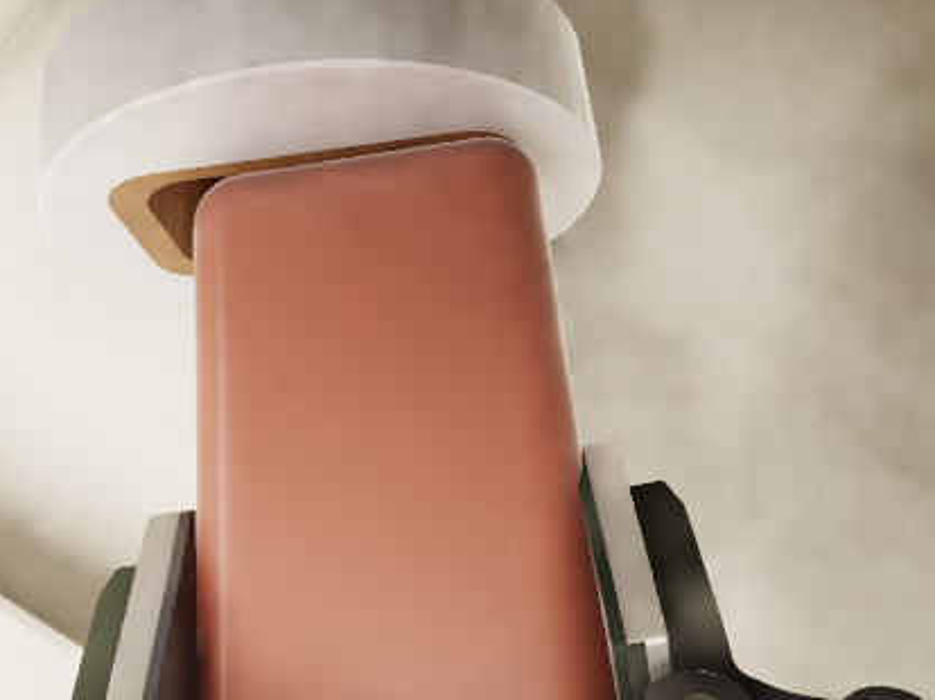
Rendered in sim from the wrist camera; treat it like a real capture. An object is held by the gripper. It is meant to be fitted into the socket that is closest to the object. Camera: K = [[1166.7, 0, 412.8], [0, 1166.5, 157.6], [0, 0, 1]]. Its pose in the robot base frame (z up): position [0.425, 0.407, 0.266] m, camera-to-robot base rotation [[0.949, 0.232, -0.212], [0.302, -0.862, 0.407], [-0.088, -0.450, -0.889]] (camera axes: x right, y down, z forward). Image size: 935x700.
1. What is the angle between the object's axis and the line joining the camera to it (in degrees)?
65
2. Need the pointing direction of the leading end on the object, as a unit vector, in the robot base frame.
[-0.39, 0.92, 0.01]
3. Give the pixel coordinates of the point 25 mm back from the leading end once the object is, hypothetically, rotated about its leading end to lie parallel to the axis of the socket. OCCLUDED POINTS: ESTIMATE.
(386, 328)
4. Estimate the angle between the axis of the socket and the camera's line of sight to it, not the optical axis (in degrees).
65
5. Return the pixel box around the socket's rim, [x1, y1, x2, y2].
[133, 140, 492, 271]
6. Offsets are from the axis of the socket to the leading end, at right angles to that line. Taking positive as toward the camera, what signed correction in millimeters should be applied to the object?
-14 mm
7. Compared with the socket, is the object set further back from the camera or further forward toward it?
Further forward
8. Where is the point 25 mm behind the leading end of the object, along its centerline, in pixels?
(385, 329)
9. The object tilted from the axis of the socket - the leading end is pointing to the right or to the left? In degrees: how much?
0°
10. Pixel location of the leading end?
(372, 186)
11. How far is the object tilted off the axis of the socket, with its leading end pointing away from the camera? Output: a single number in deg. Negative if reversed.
-1
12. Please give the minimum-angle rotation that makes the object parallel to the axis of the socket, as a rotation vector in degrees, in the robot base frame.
[0, 0, 0]
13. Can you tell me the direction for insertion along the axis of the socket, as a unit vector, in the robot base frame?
[-0.39, 0.92, 0.00]
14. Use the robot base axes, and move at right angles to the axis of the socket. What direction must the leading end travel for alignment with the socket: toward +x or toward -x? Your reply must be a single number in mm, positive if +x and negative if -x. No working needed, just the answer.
-9
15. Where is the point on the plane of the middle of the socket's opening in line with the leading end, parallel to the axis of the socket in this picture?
(371, 173)
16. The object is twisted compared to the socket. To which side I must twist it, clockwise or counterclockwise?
Clockwise
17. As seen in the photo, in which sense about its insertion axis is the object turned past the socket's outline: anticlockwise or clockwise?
anticlockwise
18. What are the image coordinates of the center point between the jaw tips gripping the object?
(395, 494)
